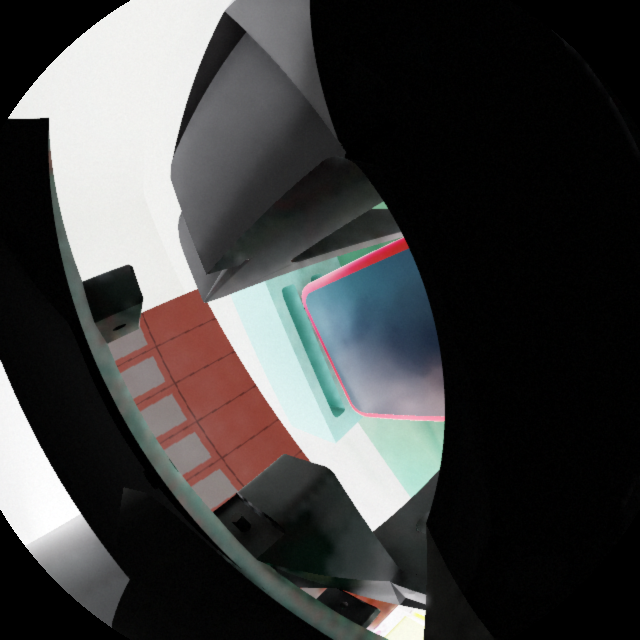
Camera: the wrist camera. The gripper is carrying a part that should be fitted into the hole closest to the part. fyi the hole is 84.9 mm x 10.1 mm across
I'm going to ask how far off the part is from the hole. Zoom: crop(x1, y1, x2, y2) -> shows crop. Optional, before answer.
crop(210, 250, 470, 510)
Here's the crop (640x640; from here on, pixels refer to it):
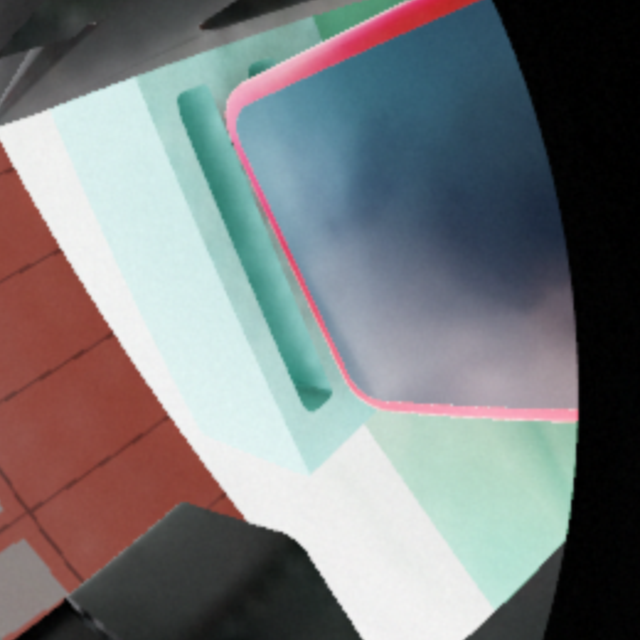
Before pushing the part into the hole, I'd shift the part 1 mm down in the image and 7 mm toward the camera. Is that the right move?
Not yet. Swing the part's rear end 6° down in the image, pivoting on its leading end. Then make that move, and slide it straight in.
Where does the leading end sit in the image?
(297, 259)
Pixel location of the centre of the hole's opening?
(259, 260)
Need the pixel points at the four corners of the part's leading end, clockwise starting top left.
(218, 121), (242, 109), (366, 377), (348, 395)
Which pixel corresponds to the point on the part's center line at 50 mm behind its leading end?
(480, 231)
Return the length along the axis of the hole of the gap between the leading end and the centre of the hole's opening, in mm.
5 mm
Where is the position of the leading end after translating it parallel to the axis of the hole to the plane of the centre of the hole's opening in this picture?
(283, 258)
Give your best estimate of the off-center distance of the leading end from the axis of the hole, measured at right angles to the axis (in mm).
7 mm
